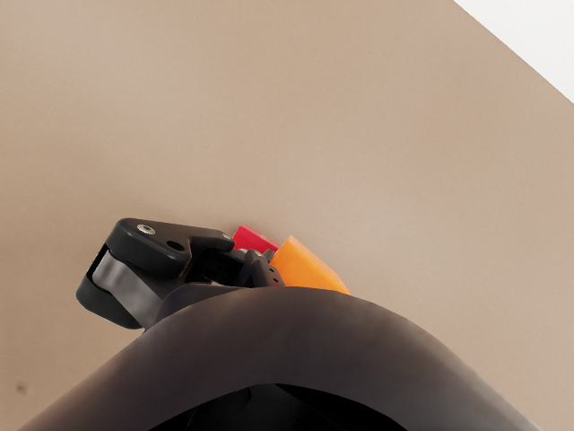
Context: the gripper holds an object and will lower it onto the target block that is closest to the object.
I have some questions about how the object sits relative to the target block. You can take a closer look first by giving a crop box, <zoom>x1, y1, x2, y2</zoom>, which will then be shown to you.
<zoom>190, 141, 480, 431</zoom>
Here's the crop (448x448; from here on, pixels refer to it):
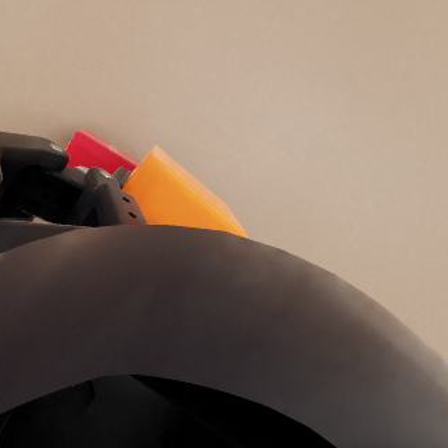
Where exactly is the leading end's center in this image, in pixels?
(161, 210)
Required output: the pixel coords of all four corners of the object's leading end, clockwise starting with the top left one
(155, 144), (227, 205), (166, 276), (96, 214)
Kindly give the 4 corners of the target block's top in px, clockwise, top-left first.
(77, 129), (153, 175), (106, 252), (28, 207)
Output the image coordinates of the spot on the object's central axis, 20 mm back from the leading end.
(160, 221)
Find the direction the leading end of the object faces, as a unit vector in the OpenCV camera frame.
[0.05, 0.01, 1.00]
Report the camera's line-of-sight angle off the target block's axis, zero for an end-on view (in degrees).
12 degrees
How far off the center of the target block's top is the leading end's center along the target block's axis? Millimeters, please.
Unclear from nearly end-on: roughly 0 to 11 mm. A look from the side would help.
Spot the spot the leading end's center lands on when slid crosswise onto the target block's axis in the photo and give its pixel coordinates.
(91, 194)
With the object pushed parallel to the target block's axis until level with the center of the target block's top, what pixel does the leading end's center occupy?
(159, 206)
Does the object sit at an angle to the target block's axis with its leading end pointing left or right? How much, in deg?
Right, 9 degrees
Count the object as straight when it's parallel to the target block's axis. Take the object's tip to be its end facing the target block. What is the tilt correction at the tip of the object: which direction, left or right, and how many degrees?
Left, 9°
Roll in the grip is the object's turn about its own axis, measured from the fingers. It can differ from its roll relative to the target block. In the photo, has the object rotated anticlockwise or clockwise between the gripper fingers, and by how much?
It has rotated 8° clockwise between the fingers.
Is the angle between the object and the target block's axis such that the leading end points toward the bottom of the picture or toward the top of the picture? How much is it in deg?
0 degrees
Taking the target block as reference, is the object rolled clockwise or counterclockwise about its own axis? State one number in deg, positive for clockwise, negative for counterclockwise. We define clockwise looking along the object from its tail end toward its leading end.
8
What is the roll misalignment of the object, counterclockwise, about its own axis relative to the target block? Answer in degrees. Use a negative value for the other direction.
-8
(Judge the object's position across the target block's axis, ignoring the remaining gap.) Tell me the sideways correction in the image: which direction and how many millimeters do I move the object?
Left, 36.6 mm
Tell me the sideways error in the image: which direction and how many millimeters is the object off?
Right, 36.6 mm
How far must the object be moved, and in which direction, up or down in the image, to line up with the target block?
9.0 mm up
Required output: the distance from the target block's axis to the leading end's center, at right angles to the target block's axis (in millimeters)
37.7 mm
